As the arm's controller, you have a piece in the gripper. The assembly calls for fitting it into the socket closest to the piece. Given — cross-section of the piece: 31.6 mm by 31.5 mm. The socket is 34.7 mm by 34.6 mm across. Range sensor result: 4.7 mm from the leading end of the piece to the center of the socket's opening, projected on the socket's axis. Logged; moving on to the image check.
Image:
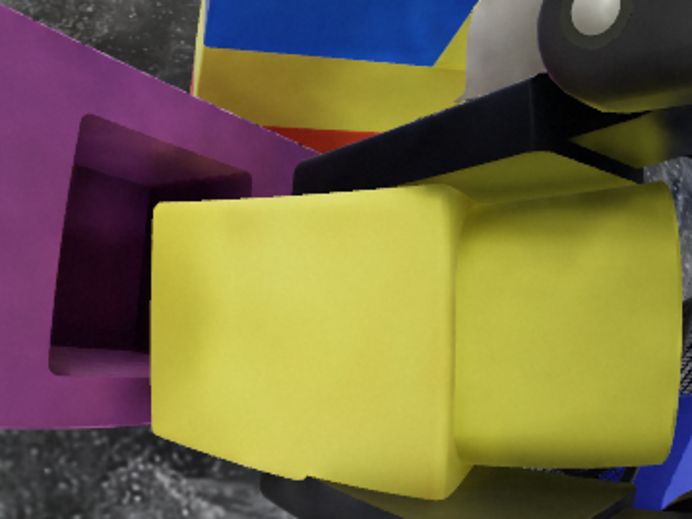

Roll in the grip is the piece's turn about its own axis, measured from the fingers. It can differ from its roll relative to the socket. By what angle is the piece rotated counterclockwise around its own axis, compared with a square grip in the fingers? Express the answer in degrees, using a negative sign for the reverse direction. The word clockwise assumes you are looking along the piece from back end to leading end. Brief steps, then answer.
Across its leading end, its midline runs from (230, 413) to (231, 210)
Square in the fingers, that would run from (220, 415) to (241, 212)
So it's rolled about 9° counterclockwise
Final answer: 9
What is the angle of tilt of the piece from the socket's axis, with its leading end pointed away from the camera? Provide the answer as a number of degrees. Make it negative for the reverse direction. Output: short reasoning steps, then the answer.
Leading end at (230, 314)
50 mm back along its center line: (596, 322)
If it were straight, that would be at (594, 313)
The difference has a component of 2.8 px away from the camera
At about 1.08 px/mm, that's 2.8 / 1.08 = 2.6 mm
Its back end leans asin(2.6 / 50) = 3° that way, so its leading end points toward the camera
Final answer: -3
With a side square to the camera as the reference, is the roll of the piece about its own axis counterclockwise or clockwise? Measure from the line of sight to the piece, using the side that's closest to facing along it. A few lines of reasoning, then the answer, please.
Across its leading end, its midline runs from (230, 413) to (231, 210)
Square to the camera, that would run from (218, 415) to (242, 213)
So it's rolled about 10° counterclockwise
Final answer: counterclockwise
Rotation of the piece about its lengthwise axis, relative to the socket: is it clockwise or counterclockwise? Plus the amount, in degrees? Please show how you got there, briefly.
Across its leading end, its midline runs from (230, 413) to (231, 210)
Matched to the socket, that would run from (222, 415) to (239, 212)
So it's rolled about 7° counterclockwise
Final answer: counterclockwise, 7°
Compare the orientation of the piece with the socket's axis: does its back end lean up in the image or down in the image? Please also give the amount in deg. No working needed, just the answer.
down, 1°
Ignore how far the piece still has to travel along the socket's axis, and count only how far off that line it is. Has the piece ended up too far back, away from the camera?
Yes
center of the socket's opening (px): (166, 260)
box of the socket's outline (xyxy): [47, 110, 253, 375]
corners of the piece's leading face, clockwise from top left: (152, 201), (291, 216), (290, 392), (150, 437)
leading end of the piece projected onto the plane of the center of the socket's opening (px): (208, 312)
